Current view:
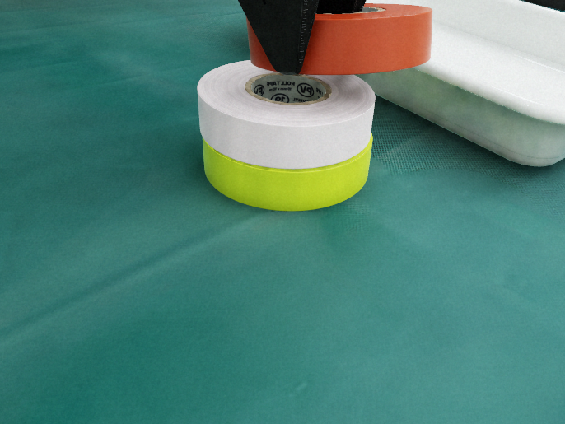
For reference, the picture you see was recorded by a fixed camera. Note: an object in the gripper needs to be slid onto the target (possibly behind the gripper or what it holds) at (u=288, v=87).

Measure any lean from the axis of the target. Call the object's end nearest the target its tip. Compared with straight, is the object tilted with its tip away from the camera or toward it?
It's tilted with its tip toward the camera.
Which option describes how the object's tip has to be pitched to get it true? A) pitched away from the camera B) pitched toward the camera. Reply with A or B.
A
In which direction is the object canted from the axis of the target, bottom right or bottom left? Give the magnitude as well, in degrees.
right, 6.7 degrees
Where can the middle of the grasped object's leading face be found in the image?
(341, 57)
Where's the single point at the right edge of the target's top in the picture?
(375, 94)
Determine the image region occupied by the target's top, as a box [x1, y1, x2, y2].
[198, 58, 375, 125]
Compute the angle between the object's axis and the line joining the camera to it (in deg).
80.5 degrees
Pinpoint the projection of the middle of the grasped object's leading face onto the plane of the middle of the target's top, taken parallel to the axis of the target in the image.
(338, 91)
